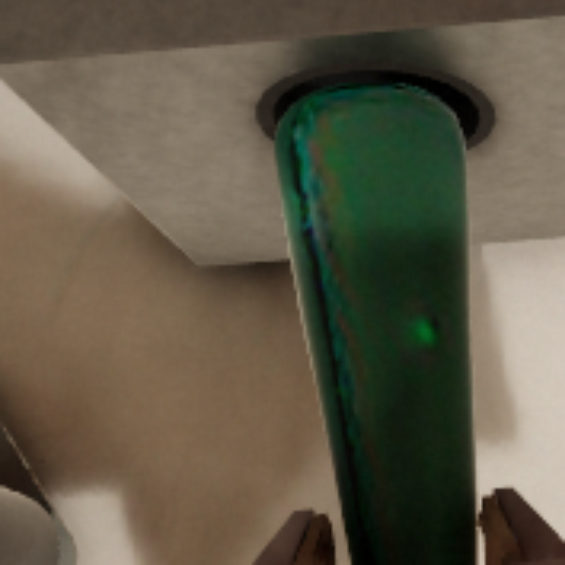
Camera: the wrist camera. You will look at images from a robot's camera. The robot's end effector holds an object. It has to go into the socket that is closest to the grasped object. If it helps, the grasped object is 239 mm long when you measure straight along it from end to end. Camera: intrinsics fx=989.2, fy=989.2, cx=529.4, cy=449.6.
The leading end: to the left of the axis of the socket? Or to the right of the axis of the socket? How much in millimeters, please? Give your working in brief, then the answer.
Leading end at (367, 116), socket at (378, 120)
Gap along the axis ≈ 0.4 mm
Pushed straight in, it lands at (367, 114)
Its miss has a component of 10.7 px left
Scale that way ≈ 5.89 px/mm
Offset = 10.7 / 5.89 = 1.8 mm
Answer: left, 1.8 mm
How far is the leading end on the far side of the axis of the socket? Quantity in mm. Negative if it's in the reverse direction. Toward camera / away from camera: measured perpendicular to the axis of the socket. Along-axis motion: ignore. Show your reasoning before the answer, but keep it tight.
Leading end at (367, 116), socket at (378, 120)
Gap along the axis ≈ 0.4 mm
Pushed straight in, it lands at (367, 114)
Its miss has a component of 6.1 px to the near side
Scale that way ≈ 2.92 px/mm
Offset = 6.1 / 2.92 = 2.1 mm
Answer: -2.1
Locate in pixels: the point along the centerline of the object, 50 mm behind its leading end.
(398, 401)
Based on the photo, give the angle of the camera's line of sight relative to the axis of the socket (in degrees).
62°
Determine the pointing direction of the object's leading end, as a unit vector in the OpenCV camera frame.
[-0.13, -0.98, 0.16]
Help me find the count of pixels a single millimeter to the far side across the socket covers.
2.9
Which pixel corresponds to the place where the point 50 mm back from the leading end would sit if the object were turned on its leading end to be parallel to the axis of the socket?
(380, 402)
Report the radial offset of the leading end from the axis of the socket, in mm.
2.8 mm
